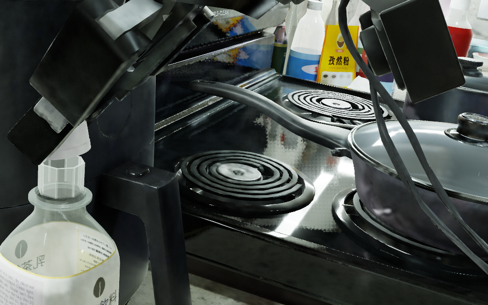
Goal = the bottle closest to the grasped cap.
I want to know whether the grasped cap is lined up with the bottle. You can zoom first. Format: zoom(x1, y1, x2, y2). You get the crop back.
zoom(10, 100, 110, 200)
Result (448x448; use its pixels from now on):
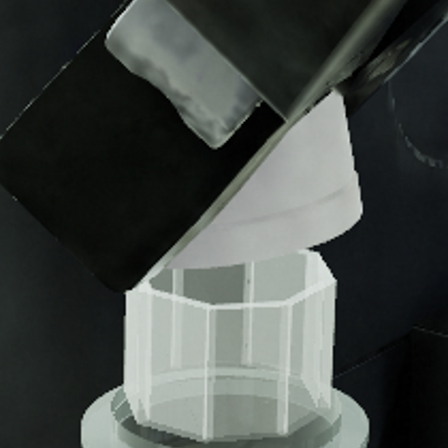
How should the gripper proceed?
Swing the grasped cap's rear end 10 deg right and 5 deg towards the camera, pivoting on its bottom. Then guide it straight on.
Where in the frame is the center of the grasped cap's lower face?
(235, 229)
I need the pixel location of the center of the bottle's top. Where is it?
(231, 271)
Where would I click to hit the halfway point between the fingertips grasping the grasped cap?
(141, 177)
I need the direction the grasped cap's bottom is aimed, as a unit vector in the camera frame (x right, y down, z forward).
[0.06, 0.95, 0.31]
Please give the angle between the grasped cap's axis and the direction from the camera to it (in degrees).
74 deg
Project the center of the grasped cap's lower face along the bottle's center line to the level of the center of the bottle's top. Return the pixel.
(234, 272)
